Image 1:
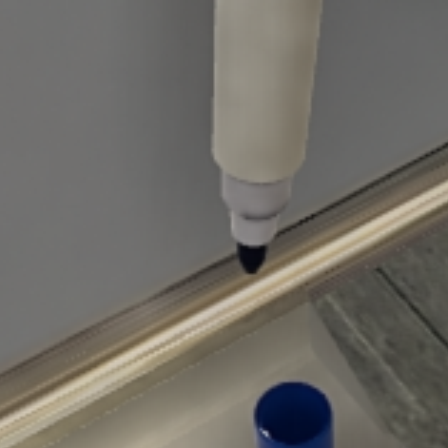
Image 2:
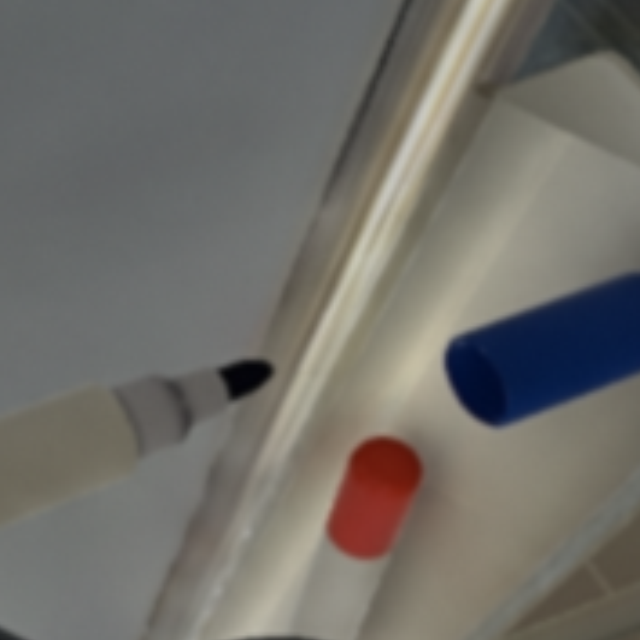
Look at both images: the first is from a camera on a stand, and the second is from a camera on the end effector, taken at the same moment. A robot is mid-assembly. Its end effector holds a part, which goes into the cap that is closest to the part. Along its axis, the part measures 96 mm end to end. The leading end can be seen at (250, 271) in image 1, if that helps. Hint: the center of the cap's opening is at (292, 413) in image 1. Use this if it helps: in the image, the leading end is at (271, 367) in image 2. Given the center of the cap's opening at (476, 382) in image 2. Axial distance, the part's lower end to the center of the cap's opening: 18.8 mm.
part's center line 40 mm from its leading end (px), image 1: (268, 11)
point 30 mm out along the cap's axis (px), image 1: (285, 266)
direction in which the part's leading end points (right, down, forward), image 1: [-0.03, 0.78, 0.63]
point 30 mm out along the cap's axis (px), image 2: (227, 485)
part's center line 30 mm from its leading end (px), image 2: (30, 459)
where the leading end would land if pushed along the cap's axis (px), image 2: (422, 305)
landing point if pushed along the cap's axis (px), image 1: (258, 358)
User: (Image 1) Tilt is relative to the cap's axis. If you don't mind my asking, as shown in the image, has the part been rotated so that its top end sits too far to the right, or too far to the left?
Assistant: Its top end sits 5.9° too far to the right.
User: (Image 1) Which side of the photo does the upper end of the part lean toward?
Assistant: The right.
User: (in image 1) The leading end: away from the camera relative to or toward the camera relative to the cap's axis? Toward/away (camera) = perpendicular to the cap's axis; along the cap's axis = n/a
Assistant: away
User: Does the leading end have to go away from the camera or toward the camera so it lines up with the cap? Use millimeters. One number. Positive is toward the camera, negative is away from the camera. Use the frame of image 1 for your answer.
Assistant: 9.1
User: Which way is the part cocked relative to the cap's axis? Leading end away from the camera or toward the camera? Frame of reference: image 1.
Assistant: toward
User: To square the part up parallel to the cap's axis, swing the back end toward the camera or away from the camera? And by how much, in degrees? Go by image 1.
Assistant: toward, 2.0°
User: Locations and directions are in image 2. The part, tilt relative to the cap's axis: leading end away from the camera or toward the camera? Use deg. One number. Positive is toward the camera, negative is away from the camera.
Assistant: -6.2
